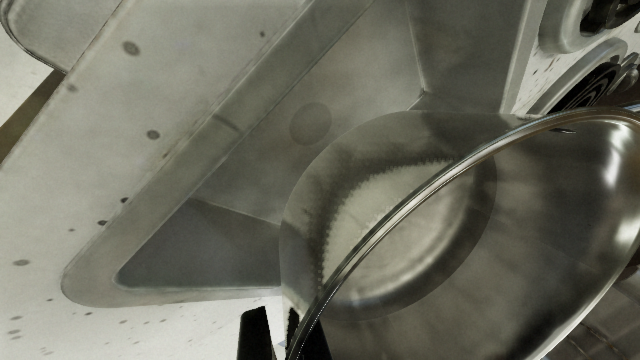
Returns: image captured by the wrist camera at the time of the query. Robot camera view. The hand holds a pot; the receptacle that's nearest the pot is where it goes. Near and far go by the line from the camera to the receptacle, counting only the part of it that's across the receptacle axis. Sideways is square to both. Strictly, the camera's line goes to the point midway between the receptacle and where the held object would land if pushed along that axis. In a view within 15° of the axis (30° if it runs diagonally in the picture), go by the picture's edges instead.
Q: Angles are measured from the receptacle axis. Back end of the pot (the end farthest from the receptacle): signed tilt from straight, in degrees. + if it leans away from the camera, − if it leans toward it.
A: -24°
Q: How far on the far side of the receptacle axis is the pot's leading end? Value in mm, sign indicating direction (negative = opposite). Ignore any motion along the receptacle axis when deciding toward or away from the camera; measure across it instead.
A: 0.1
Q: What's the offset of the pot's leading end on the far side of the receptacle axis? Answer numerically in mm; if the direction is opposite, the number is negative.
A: 0.1
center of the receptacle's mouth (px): (365, 180)
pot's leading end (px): (382, 218)
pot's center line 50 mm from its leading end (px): (458, 295)
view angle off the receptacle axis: 60°
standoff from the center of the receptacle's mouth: 26.2 mm
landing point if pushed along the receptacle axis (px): (355, 188)
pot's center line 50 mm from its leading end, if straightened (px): (461, 307)
